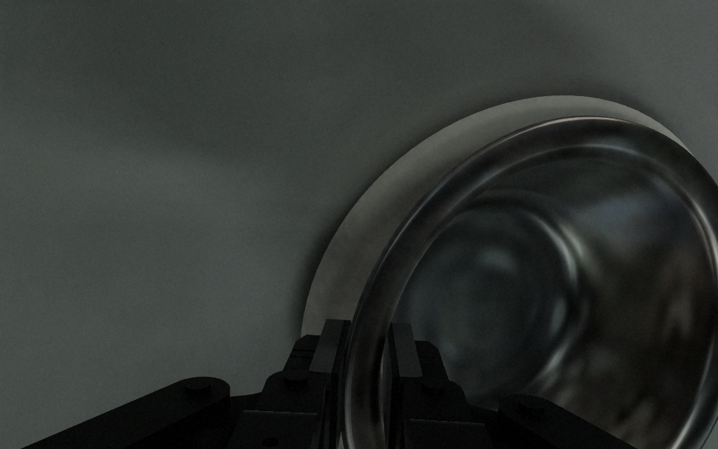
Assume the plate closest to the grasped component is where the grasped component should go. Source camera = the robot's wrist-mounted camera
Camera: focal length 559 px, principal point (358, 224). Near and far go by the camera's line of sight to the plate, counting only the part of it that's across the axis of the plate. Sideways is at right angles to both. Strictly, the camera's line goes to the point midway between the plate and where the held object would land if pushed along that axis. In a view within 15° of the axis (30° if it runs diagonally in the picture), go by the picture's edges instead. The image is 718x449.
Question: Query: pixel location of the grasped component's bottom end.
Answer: (480, 307)
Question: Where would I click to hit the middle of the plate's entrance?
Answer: (529, 326)
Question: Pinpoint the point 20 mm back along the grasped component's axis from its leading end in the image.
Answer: (514, 327)
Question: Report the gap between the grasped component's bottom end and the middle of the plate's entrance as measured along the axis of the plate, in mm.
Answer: 8.7
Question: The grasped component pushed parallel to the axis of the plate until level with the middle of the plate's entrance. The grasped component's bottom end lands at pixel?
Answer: (470, 296)
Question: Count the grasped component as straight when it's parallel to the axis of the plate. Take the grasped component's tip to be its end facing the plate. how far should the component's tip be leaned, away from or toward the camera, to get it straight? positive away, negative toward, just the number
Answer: -2.3°
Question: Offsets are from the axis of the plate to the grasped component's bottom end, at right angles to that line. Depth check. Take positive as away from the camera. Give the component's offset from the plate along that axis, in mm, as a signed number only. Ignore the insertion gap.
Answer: -30.5
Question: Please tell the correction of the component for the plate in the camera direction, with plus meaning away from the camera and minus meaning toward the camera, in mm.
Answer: +30.5 mm
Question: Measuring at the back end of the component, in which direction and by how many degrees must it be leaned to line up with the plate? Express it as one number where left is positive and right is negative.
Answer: +10.1°
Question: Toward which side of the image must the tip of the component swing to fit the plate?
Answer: Right
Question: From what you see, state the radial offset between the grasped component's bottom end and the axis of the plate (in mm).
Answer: 31.6
